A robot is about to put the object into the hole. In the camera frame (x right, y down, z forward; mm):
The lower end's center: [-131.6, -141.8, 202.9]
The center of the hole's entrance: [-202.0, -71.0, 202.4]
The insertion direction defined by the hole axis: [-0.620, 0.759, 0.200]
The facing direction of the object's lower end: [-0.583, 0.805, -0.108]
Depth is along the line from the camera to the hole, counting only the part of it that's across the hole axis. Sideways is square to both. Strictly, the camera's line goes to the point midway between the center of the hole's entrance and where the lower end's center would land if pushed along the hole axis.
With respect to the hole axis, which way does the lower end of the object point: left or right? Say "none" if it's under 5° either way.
Left

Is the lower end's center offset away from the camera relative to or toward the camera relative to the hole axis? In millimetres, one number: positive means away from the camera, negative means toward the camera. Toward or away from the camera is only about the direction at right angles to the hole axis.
7.3

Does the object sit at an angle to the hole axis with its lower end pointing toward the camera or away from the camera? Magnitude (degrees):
15° toward

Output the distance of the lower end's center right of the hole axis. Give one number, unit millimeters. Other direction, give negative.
21.3
